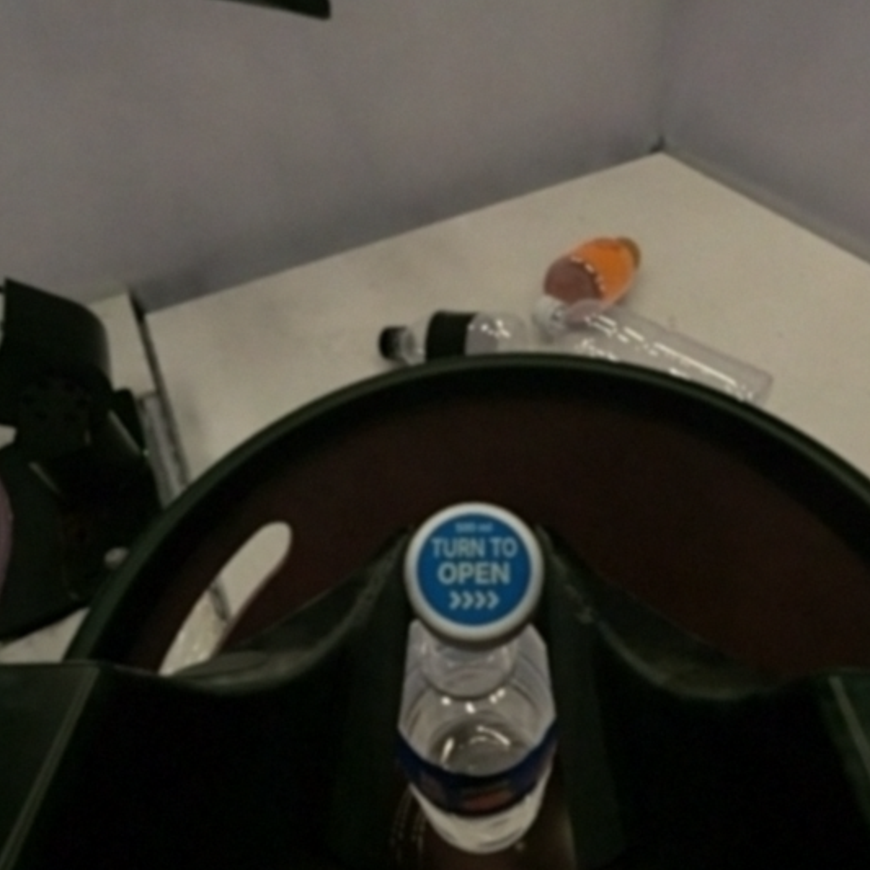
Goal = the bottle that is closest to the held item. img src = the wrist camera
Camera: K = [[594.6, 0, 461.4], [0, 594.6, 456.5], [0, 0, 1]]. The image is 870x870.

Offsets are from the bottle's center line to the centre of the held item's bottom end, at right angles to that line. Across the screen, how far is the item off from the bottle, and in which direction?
3.7 mm to the right
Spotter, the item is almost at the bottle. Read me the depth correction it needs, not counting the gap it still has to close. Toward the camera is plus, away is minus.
-4.2 mm
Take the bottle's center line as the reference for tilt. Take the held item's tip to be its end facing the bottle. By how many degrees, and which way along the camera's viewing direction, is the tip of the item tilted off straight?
14° away from the camera
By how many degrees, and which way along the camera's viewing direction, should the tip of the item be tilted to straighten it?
14° toward the camera
